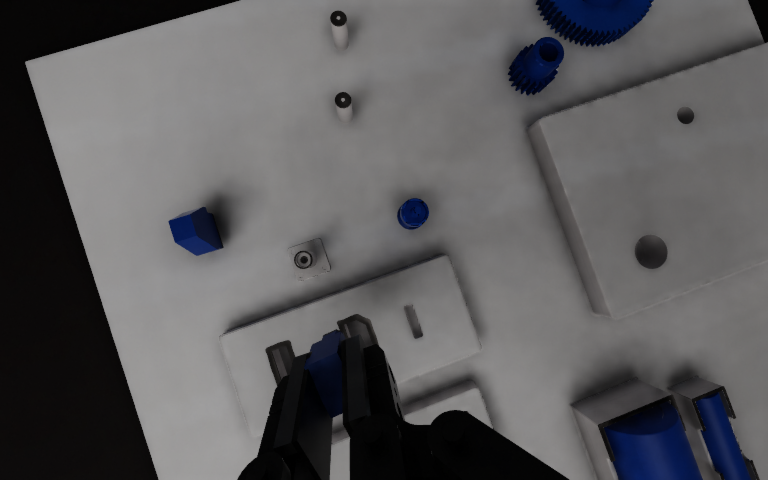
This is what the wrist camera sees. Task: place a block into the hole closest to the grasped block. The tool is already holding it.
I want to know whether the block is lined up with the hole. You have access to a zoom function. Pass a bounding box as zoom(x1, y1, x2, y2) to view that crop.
zoom(280, 290, 390, 400)
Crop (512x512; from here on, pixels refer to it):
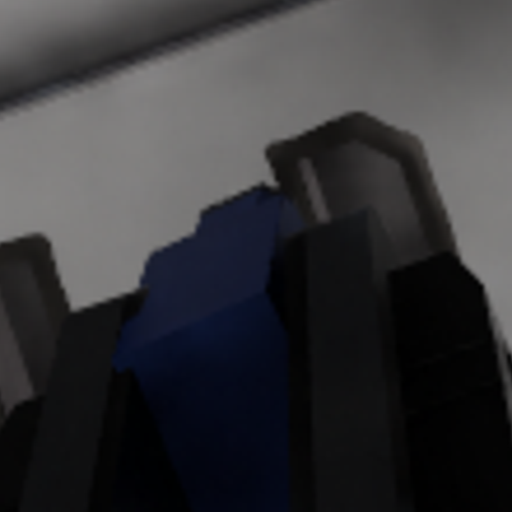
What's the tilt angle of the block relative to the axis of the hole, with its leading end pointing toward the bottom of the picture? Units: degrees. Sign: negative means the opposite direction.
-12
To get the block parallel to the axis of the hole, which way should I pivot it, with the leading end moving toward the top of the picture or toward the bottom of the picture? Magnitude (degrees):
Down, 12°
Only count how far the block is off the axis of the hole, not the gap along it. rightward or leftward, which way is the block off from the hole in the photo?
leftward
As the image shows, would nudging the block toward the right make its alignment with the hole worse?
No
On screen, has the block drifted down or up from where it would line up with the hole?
Up
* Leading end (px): [281, 270]
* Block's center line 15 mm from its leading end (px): [266, 361]
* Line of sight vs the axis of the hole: 14°
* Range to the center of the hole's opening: 16.3 cm
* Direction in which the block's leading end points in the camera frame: [-0.05, -0.15, 0.99]
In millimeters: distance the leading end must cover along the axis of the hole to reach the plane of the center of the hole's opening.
Unclear from nearly end-on: probably 18 to 36 mm. A look from the side would help.
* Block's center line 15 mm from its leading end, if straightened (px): [267, 323]
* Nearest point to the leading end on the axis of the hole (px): [366, 291]
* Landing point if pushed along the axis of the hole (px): [297, 213]
